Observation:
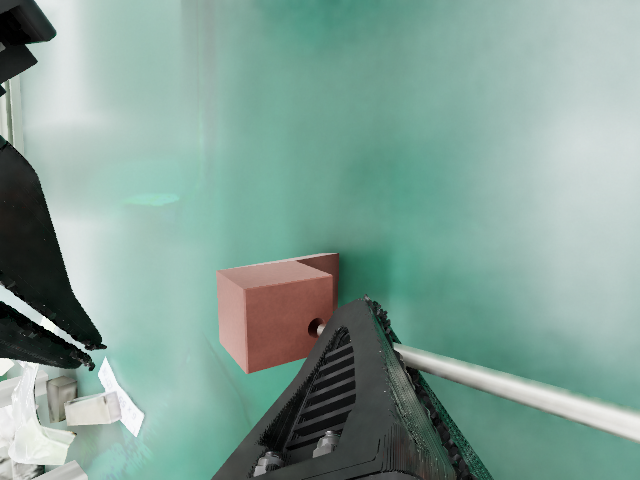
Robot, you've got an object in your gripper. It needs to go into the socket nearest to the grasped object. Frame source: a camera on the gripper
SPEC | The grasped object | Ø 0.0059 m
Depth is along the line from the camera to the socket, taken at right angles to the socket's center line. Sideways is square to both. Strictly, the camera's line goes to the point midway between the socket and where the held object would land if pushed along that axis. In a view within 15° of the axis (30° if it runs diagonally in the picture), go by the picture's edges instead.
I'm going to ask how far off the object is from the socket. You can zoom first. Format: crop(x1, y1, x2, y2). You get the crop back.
crop(270, 270, 370, 370)
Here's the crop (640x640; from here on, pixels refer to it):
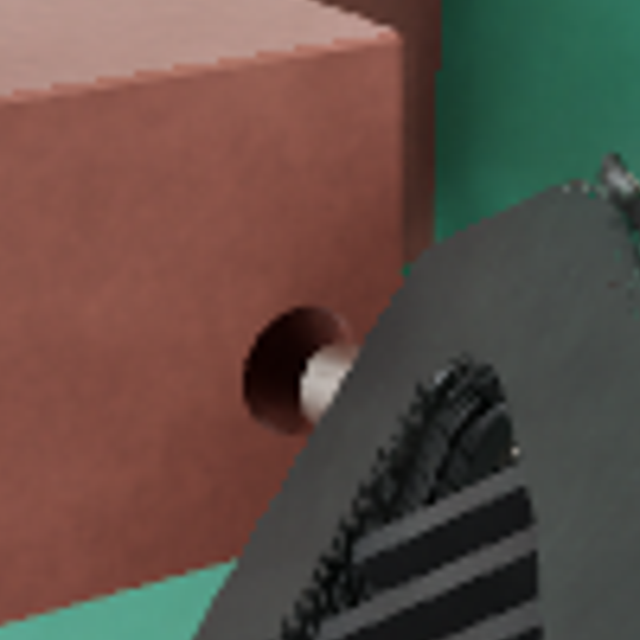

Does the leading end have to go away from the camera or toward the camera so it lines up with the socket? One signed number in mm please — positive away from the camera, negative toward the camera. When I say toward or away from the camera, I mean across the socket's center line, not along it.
-1.9

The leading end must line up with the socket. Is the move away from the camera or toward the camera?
Toward

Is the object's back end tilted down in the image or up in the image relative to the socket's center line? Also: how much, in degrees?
Unclear from this view: probably between 19° up and 9° down. I'd look again from closer, or from another side.

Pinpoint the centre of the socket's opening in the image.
(300, 370)

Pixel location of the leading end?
(334, 386)

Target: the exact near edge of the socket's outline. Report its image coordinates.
(254, 340)

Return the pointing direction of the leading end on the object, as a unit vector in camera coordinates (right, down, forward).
[-0.53, 0.04, 0.85]

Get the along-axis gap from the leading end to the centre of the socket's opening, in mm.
1.6 mm

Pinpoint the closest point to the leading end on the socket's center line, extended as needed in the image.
(313, 378)

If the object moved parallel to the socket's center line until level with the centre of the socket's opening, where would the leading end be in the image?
(321, 378)
